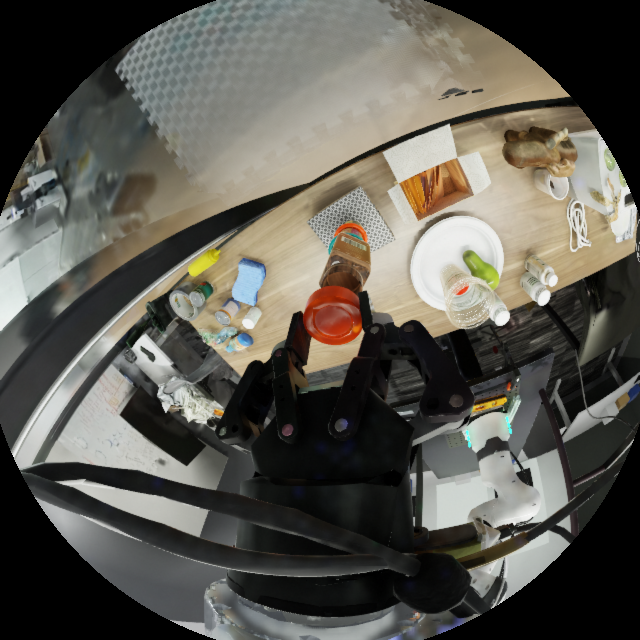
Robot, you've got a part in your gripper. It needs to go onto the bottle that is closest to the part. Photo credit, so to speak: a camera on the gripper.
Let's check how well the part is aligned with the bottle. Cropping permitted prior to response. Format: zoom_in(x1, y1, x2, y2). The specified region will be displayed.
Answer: zoom_in(280, 260, 380, 360)
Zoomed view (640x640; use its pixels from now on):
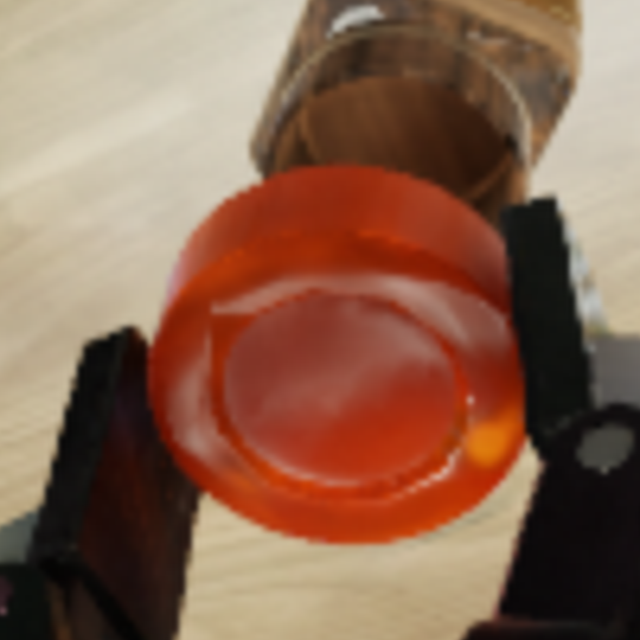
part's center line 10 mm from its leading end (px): [343, 376]
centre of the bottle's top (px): [395, 186]
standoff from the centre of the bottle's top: 35.6 mm
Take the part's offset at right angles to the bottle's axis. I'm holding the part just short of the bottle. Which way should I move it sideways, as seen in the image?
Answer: Right.
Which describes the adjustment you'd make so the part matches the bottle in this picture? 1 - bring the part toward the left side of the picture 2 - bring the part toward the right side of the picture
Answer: 2
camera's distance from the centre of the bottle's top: 20.8 cm
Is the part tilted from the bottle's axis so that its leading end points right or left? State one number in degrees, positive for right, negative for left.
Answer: -3
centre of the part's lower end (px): [349, 329]
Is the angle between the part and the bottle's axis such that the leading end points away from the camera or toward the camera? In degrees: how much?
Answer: 3 deg away
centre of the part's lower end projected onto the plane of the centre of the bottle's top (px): [379, 184]
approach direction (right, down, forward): [0.17, -0.60, 0.78]
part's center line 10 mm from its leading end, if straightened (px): [338, 379]
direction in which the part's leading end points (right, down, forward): [0.12, -0.56, 0.82]
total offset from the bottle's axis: 2.2 mm
